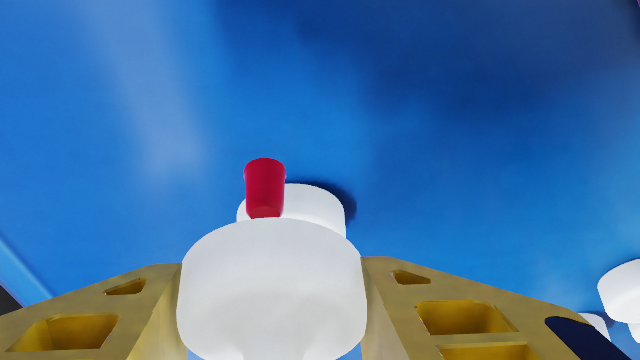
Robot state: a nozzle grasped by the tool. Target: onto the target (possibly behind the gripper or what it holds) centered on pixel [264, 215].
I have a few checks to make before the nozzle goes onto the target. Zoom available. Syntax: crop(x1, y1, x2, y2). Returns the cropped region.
crop(170, 100, 430, 360)
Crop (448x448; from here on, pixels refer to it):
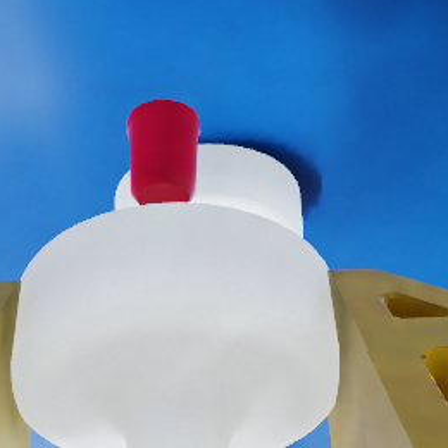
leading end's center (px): (178, 301)
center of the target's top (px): (163, 198)
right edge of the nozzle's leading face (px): (333, 300)
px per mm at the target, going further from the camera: 5.2
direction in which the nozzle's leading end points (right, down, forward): [-0.05, -0.73, 0.68]
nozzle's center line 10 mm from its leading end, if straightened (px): (178, 393)
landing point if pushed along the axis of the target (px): (177, 200)

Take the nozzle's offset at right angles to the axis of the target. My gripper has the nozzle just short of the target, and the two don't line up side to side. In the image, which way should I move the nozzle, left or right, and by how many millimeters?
Left, 1.6 mm

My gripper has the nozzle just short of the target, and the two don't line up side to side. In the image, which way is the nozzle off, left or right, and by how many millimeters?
Right, 1.6 mm

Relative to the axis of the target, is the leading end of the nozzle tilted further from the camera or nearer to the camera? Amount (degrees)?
6 degrees further

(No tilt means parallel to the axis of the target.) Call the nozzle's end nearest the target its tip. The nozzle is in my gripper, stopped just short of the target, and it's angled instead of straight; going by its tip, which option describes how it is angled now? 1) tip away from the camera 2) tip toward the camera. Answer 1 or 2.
1

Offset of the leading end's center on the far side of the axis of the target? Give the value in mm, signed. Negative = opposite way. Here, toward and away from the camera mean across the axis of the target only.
0.4
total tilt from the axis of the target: 6 degrees
